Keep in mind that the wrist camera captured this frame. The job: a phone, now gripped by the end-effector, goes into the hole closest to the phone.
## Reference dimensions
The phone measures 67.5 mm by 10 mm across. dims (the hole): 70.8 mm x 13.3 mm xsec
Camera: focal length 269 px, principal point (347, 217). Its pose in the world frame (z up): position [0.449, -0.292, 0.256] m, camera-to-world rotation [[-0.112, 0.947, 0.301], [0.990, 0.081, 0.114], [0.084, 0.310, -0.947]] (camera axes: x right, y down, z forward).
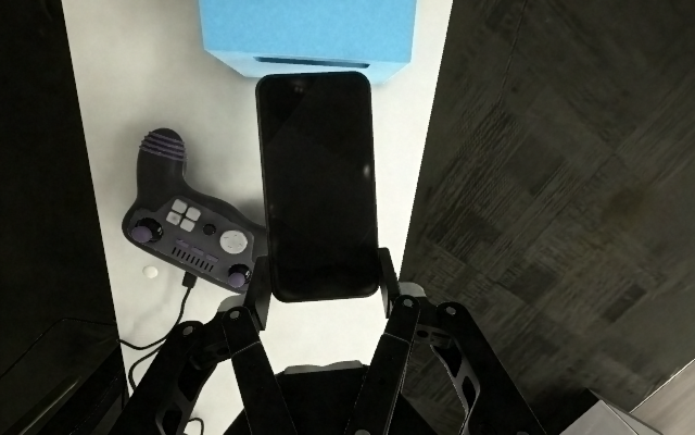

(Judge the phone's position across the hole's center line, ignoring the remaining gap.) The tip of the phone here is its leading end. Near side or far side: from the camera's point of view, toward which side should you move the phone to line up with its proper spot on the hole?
Far side

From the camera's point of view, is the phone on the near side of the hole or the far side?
The near side.

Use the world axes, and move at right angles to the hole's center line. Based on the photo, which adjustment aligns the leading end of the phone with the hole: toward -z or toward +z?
-z

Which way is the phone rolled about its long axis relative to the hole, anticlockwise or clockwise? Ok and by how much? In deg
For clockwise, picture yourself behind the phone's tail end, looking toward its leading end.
Anticlockwise, 2°

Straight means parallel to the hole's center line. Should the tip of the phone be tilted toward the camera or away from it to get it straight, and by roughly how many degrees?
Toward the camera, 14°

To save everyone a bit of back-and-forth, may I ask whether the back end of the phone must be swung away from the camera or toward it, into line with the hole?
Away

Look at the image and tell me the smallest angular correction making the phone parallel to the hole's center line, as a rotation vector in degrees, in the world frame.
[-1, 14, -4]

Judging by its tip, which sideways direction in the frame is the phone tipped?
Left

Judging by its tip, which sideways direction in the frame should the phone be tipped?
Right

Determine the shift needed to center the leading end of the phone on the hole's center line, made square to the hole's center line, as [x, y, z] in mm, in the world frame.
[0.0, -0.5, -12.0]

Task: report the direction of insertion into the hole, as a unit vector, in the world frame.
[-1.00, -0.07, 0.00]
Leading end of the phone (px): (312, 75)
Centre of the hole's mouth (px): (312, 62)
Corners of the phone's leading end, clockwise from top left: (261, 73), (361, 69), (360, 76), (266, 80)
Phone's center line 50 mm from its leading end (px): (318, 160)
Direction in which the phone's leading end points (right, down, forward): [-0.06, -1.00, -0.08]
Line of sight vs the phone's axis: 66°
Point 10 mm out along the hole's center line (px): (312, 80)
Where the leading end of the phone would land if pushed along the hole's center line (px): (312, 58)
